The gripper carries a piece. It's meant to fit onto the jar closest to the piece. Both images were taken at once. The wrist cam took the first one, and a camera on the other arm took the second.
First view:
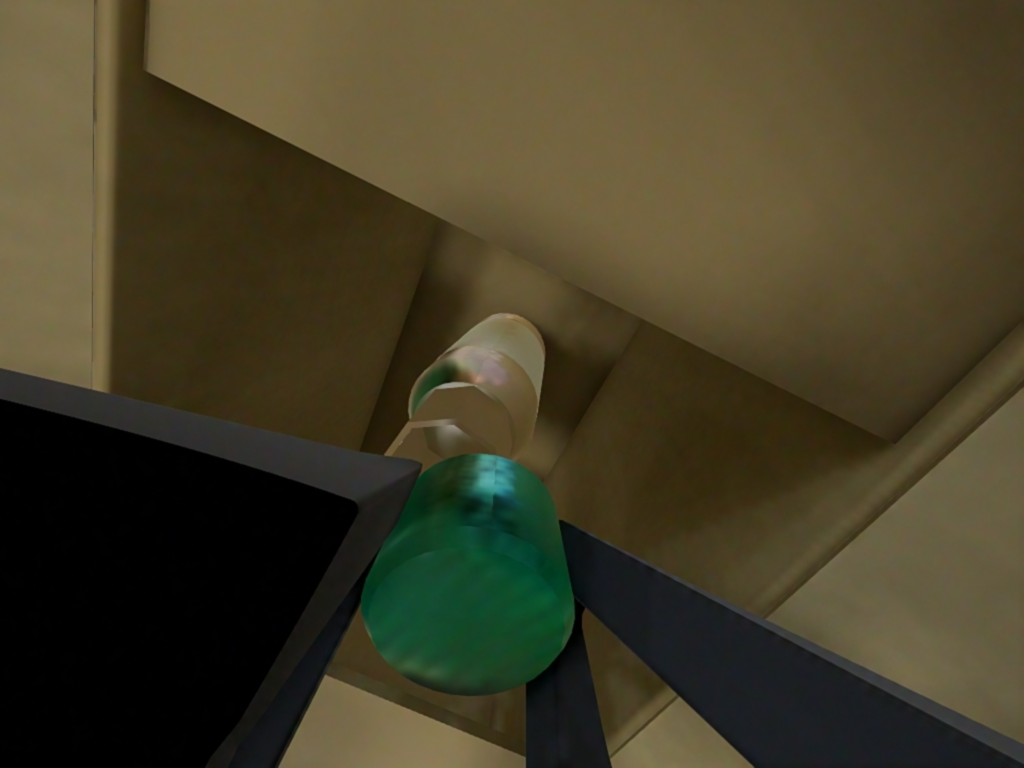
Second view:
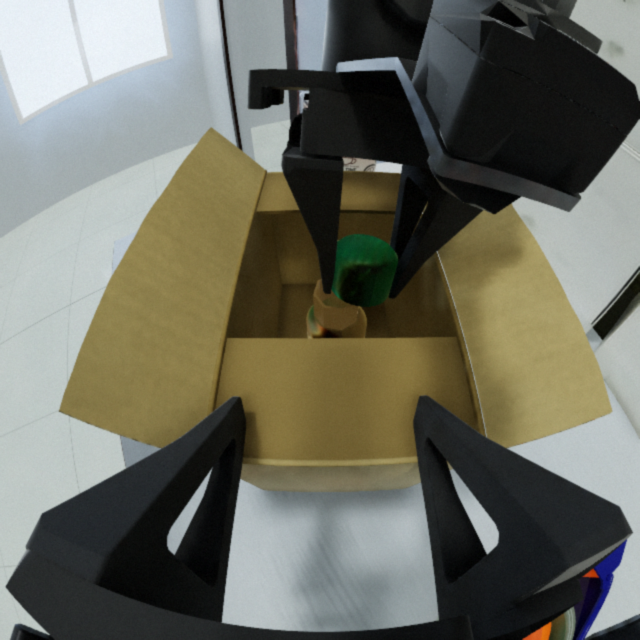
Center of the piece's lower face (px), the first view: (480, 523)
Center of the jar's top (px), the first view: (443, 471)
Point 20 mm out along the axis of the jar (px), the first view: (408, 540)
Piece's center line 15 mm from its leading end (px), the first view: (474, 583)
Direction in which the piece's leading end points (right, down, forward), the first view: [-0.02, -0.29, 0.96]
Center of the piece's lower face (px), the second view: (359, 285)
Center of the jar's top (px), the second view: (337, 290)
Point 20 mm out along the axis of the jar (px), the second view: (338, 264)
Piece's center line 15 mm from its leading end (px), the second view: (364, 263)
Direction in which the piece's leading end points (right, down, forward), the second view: [-0.08, 0.66, 0.75]
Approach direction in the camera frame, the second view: [0.01, 0.58, 0.81]
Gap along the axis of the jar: 7.1 mm
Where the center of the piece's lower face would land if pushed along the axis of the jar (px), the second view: (358, 294)
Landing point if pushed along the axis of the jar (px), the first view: (486, 500)

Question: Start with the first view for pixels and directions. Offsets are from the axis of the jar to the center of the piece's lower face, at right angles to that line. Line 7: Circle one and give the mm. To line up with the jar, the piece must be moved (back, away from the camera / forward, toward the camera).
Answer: Forward, toward the camera, 3.3 mm

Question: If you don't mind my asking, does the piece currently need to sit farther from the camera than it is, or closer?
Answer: closer

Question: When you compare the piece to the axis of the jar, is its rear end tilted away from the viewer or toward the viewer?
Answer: Toward

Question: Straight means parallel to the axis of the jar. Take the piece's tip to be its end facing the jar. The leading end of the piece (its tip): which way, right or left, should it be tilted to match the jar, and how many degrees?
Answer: Right, 6°

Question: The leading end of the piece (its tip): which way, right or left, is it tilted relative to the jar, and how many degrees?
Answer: Left, 6°

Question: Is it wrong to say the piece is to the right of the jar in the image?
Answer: No
